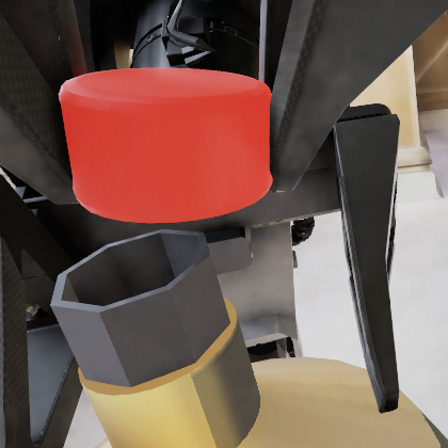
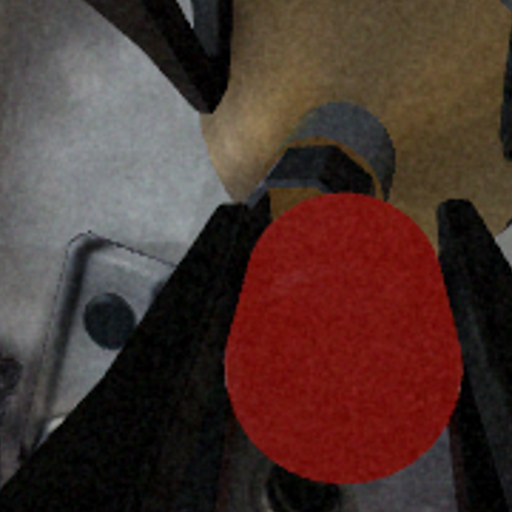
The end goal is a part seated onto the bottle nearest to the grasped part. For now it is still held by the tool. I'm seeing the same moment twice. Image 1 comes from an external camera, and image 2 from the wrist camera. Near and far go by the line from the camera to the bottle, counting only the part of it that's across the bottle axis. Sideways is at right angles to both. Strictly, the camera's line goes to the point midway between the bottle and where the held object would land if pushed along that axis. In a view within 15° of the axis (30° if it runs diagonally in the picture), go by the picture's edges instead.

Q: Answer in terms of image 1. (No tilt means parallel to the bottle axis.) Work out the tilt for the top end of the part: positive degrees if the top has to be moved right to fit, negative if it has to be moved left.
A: -10°

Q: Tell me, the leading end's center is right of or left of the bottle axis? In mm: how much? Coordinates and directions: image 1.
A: right, 10.9 mm

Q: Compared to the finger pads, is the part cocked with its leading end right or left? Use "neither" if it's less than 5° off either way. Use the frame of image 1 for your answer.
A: neither
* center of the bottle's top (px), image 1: [135, 264]
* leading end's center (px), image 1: [182, 189]
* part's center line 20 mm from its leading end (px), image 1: [173, 80]
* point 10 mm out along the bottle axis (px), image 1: [117, 216]
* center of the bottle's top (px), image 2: [299, 244]
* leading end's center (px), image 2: [343, 281]
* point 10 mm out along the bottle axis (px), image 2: [284, 277]
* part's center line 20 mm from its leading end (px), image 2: [343, 378]
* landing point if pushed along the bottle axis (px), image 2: [355, 241]
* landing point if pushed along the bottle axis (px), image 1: [198, 244]
